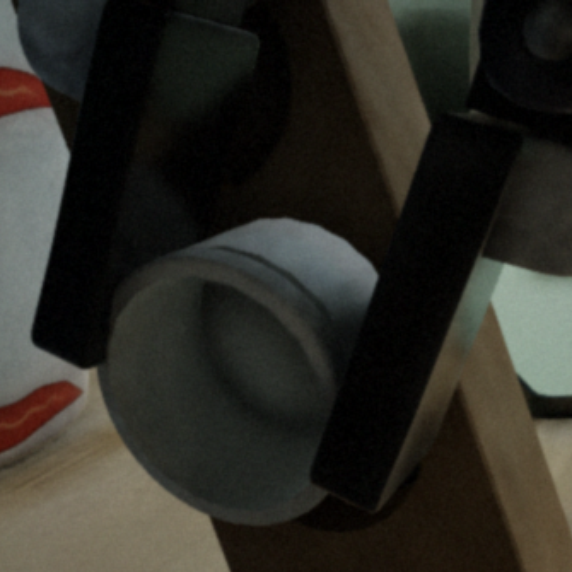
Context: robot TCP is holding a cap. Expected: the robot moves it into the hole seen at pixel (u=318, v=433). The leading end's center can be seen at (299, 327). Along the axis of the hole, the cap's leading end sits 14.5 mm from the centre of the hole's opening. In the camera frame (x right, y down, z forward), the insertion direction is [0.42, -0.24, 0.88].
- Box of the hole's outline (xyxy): [223, 330, 422, 532]
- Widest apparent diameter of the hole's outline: 217 px
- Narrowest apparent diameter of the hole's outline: 183 px
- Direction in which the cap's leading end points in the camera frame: [0.47, -0.35, 0.81]
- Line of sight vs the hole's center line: 32°
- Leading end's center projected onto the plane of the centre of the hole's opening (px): (342, 299)
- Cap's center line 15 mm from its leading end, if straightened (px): (242, 364)
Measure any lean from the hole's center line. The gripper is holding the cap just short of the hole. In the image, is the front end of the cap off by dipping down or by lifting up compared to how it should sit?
up
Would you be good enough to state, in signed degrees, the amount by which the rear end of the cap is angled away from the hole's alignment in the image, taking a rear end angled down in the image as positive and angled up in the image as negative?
+7°
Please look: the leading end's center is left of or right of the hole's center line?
Right
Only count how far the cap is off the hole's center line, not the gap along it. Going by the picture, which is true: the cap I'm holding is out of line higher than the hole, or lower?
higher
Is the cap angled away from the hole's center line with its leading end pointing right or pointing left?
Right
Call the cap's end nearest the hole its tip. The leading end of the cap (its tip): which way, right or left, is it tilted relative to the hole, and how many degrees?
Right, 4°
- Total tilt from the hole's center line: 8°
